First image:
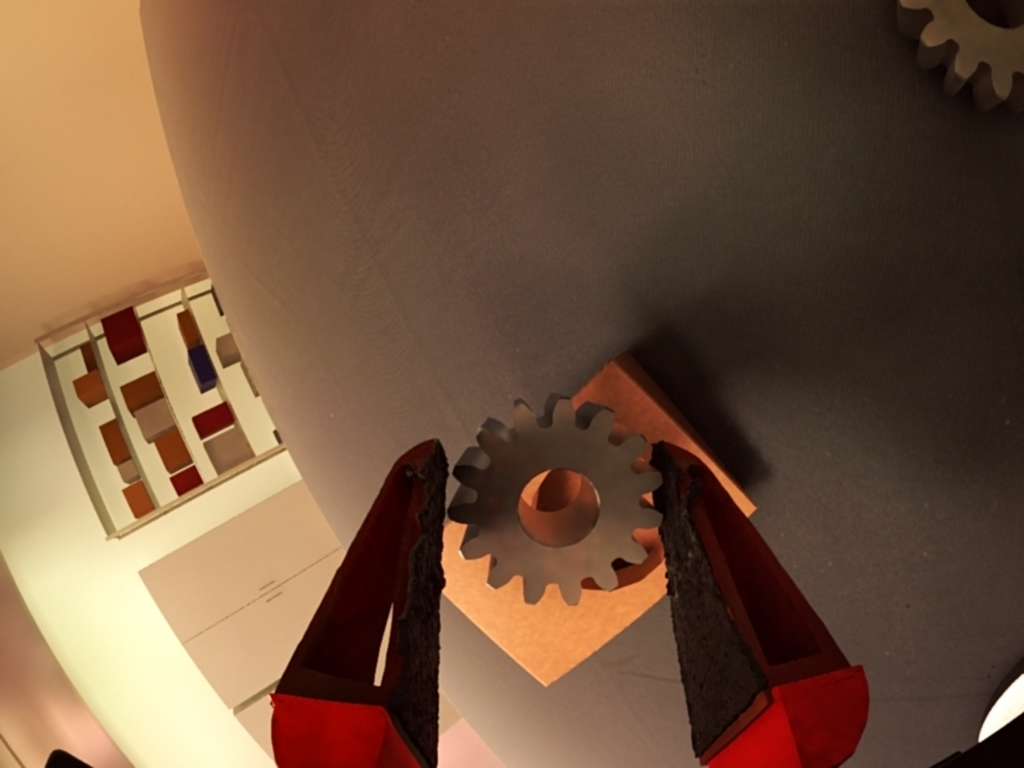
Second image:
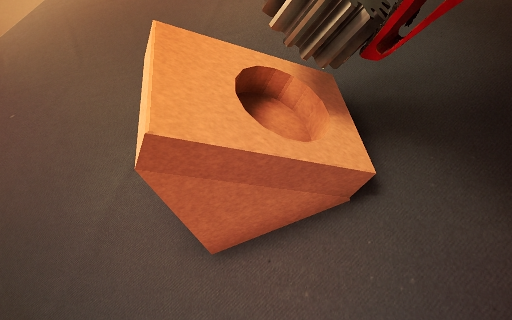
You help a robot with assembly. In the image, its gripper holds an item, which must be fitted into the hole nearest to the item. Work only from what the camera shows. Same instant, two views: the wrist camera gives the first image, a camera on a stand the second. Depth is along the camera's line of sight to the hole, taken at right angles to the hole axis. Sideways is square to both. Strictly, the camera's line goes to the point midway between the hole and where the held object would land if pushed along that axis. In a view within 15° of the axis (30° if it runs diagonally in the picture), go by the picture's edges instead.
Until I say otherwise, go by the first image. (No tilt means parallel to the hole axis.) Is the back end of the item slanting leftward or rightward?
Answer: It slants rightward.

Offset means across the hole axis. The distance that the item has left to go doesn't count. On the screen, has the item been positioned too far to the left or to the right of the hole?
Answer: It has been positioned too far to the left.

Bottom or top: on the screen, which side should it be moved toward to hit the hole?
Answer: bottom

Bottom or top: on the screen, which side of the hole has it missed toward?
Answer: top
